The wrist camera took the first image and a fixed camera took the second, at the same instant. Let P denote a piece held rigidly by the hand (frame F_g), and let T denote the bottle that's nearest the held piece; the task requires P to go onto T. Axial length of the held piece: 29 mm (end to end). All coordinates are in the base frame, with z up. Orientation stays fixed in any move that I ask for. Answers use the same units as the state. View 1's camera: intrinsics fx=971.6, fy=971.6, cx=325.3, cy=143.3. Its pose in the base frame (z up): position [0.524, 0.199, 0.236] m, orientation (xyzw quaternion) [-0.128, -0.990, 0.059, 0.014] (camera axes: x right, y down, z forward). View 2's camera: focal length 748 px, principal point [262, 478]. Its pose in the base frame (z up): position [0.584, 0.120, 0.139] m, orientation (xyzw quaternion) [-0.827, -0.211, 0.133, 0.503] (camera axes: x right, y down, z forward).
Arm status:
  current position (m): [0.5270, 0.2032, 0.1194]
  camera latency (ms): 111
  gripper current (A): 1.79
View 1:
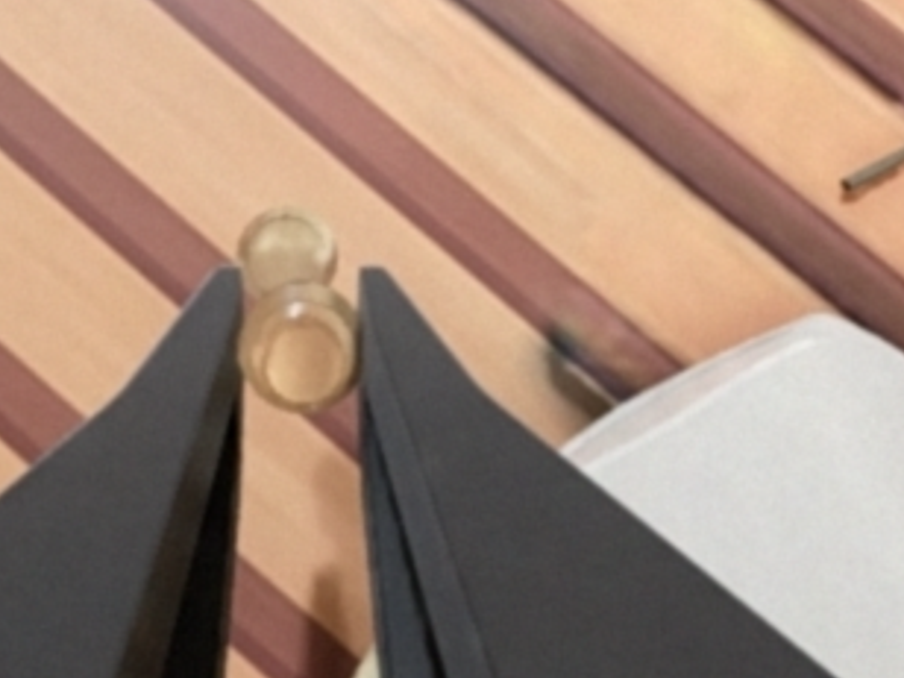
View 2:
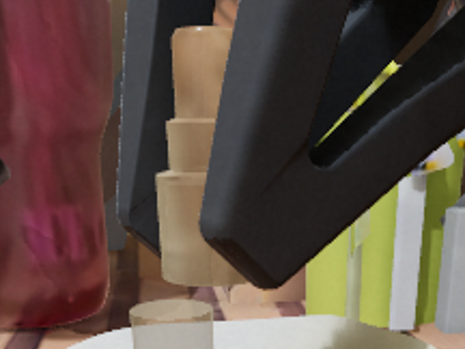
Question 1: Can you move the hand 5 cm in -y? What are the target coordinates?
[0.5270, 0.1532, 0.1194]

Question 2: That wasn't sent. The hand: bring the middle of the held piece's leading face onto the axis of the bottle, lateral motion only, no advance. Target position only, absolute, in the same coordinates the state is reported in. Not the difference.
[0.5266, 0.1933, 0.1194]
